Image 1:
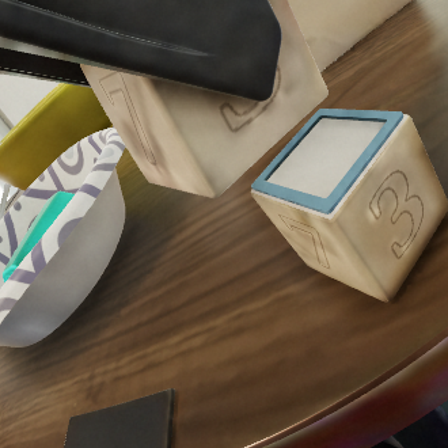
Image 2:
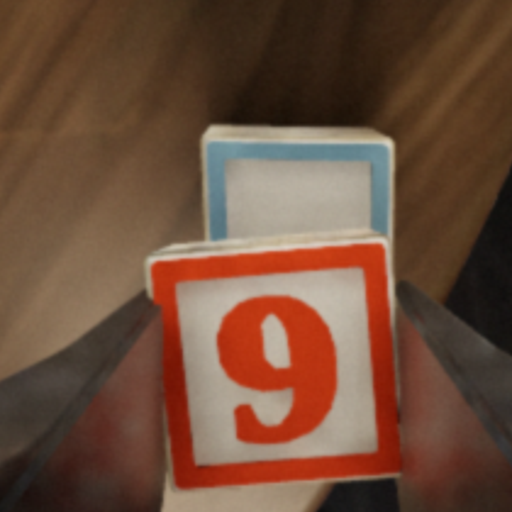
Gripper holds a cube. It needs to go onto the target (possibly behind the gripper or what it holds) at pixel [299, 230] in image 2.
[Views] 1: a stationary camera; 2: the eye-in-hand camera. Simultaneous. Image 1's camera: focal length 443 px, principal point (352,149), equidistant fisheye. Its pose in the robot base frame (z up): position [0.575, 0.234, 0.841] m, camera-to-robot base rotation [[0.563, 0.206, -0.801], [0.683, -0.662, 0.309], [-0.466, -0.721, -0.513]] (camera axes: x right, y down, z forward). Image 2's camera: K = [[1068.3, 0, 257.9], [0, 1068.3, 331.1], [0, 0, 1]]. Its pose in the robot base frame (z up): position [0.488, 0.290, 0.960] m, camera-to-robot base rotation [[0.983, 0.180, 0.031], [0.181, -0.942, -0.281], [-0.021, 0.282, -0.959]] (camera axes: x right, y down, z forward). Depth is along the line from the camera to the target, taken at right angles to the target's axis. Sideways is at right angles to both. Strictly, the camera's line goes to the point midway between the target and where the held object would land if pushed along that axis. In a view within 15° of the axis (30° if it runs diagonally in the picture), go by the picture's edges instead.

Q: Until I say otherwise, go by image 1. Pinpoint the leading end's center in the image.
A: (233,141)
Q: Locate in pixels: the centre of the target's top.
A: (322,150)
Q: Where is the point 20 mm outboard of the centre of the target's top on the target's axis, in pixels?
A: (270,76)
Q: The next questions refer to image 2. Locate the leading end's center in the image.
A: (279,337)
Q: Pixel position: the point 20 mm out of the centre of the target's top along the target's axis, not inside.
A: (301,258)
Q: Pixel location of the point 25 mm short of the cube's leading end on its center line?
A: (277,371)
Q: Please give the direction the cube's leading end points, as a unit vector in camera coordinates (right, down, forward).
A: [0.03, -0.16, 0.99]
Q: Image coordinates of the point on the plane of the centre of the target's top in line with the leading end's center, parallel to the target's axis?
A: (280,311)
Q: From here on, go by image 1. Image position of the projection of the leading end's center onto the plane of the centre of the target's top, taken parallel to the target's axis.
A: (275,193)
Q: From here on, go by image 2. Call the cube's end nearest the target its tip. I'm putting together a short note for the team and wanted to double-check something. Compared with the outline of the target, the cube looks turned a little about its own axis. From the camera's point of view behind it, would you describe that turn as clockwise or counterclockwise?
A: Counterclockwise
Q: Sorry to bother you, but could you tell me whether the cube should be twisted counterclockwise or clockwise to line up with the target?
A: Clockwise
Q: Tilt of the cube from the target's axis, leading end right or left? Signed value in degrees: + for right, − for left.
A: 0.6
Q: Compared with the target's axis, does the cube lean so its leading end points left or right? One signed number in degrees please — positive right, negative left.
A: 0.6
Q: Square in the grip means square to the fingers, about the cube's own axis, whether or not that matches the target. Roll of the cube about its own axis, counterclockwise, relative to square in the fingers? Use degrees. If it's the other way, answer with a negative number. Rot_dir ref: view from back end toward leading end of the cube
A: 5.4
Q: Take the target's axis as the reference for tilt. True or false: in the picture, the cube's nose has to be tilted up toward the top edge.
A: True
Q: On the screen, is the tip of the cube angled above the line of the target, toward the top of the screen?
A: No
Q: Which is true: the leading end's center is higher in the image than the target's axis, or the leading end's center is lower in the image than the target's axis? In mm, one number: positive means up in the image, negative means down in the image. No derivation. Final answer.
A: -13
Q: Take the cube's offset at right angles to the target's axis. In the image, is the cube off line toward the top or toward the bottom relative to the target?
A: Toward the bottom
